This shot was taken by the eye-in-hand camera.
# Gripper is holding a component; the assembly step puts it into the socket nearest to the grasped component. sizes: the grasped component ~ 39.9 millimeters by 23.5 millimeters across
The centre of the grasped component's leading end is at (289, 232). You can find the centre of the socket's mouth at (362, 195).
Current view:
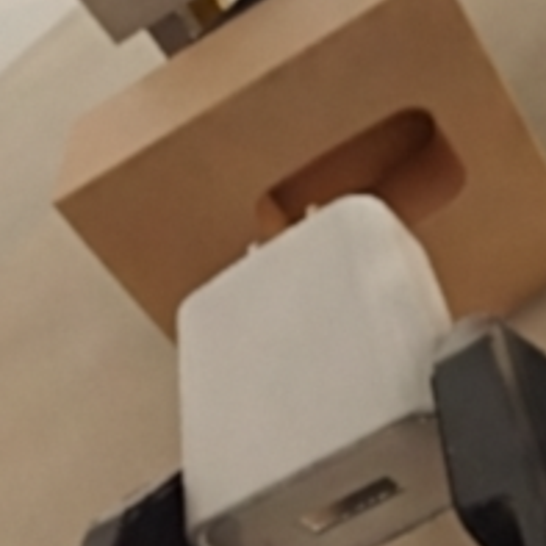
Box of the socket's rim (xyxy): [241, 92, 478, 287]
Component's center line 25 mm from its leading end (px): (309, 326)
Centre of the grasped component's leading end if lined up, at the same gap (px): (385, 254)
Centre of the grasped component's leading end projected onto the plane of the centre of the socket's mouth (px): (277, 173)
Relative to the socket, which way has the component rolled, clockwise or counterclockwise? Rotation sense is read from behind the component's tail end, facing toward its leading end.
Counterclockwise
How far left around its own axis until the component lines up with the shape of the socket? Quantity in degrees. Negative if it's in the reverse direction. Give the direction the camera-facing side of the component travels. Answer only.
-5
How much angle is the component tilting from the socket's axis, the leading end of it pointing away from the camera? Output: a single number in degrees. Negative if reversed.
-6
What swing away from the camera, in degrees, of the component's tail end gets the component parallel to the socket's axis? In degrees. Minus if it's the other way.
-6
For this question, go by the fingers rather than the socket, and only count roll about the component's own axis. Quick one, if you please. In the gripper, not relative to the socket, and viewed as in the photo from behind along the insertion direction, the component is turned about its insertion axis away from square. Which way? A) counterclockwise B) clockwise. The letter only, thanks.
A
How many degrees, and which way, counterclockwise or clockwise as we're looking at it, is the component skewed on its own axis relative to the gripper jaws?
4 degrees counterclockwise
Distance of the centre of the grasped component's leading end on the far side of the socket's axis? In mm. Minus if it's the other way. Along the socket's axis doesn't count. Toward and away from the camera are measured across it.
-11
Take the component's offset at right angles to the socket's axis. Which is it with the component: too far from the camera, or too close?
Too close to the camera, 11 mm.
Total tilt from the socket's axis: 6 degrees
